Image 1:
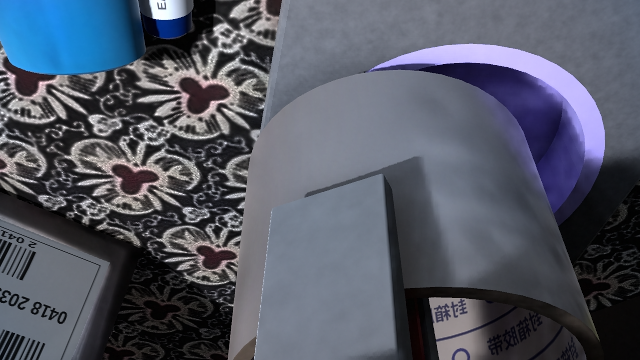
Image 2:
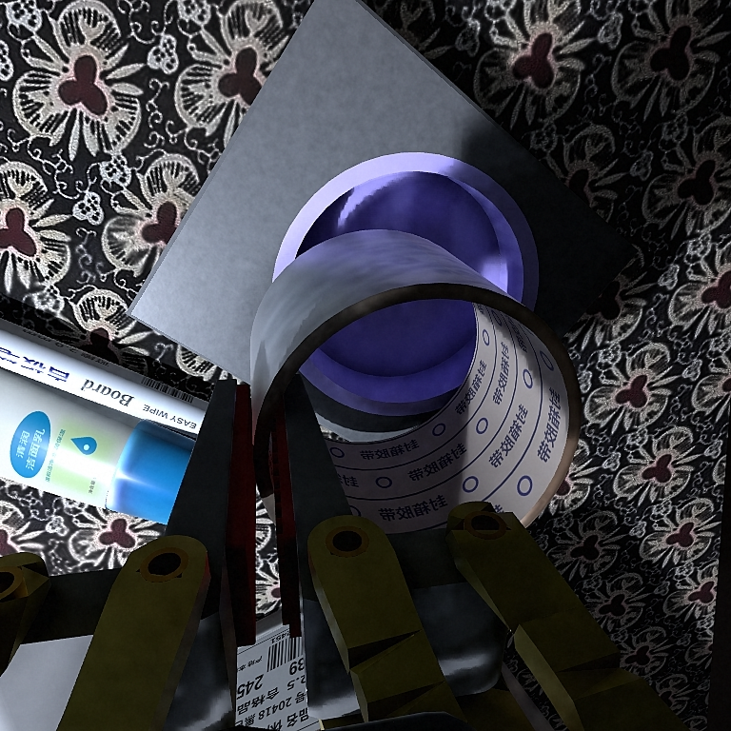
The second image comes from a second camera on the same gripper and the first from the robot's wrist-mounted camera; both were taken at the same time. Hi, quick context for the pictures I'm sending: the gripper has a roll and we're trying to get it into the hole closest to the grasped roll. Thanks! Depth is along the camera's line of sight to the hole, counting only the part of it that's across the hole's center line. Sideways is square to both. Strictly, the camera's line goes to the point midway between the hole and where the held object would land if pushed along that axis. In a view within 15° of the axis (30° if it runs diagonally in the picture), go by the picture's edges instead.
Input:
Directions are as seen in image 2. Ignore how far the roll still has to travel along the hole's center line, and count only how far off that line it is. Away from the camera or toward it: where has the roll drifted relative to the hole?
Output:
Away from it
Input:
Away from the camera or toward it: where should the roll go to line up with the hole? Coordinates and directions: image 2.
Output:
Toward it
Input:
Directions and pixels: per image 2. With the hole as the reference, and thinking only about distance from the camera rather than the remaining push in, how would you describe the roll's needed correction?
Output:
Closer to the camera
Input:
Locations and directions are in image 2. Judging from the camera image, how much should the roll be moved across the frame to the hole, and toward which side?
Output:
19 mm toward the right
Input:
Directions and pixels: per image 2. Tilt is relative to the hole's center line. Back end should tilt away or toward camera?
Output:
toward
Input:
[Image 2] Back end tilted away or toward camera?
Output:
away
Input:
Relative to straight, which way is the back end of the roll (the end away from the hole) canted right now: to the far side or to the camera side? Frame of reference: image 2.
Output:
Far side
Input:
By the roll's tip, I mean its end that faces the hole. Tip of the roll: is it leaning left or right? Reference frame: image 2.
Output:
Left.
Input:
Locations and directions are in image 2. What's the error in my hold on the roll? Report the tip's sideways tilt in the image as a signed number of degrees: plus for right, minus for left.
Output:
-3°
